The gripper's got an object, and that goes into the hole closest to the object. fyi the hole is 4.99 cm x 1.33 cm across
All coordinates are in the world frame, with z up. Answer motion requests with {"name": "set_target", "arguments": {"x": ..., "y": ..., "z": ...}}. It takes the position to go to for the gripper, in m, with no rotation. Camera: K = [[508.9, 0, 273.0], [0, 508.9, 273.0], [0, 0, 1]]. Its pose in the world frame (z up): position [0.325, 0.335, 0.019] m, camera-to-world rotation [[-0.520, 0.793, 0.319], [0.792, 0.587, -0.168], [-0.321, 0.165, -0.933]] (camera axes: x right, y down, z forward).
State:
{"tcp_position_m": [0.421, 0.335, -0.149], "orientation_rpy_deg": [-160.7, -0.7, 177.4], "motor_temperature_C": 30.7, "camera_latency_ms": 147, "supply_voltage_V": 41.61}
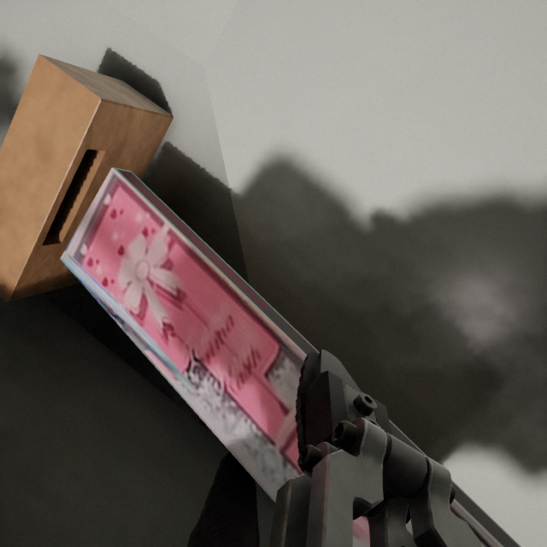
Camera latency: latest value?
147 ms

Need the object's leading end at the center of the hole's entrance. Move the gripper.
{"name": "set_target", "arguments": {"x": 0.423, "y": 0.320, "z": -0.153}}

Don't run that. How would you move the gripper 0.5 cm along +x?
{"name": "set_target", "arguments": {"x": 0.426, "y": 0.335, "z": -0.149}}
